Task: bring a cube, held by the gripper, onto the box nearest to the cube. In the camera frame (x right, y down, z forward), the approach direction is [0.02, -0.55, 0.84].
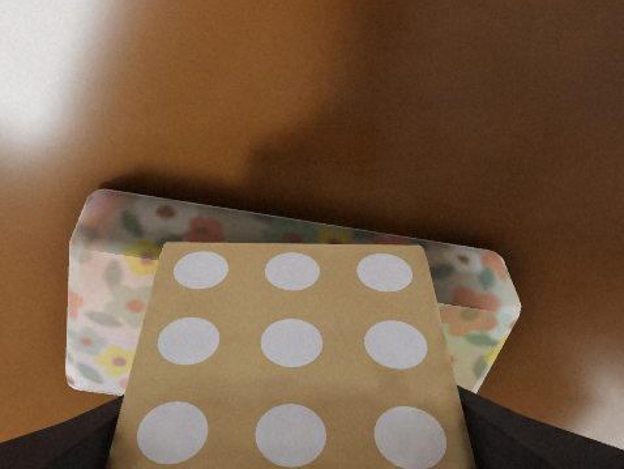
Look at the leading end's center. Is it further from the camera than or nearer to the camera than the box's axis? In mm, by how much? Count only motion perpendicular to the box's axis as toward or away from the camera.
nearer, 12.7 mm
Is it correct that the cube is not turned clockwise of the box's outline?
Yes
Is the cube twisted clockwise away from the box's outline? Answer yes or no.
No
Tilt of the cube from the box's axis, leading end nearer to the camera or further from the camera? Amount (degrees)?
0°
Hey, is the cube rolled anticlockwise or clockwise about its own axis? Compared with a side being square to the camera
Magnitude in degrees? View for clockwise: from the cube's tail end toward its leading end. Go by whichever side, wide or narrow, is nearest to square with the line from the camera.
0°
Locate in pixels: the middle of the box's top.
[282, 352]
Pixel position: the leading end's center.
[292, 331]
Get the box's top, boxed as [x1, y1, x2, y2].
[64, 238, 527, 443]
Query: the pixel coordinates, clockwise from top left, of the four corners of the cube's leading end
[162, 238], [424, 242], [400, 408], [184, 404]
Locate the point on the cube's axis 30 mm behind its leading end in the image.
[290, 450]
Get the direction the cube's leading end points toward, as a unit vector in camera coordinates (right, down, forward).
[0.03, -0.55, 0.84]
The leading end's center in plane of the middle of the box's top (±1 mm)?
no
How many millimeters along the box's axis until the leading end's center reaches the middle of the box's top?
4.7 mm
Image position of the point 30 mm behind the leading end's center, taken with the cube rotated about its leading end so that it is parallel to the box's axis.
[293, 450]
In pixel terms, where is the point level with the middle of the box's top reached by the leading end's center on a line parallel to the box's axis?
[291, 316]
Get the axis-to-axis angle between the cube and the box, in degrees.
1°
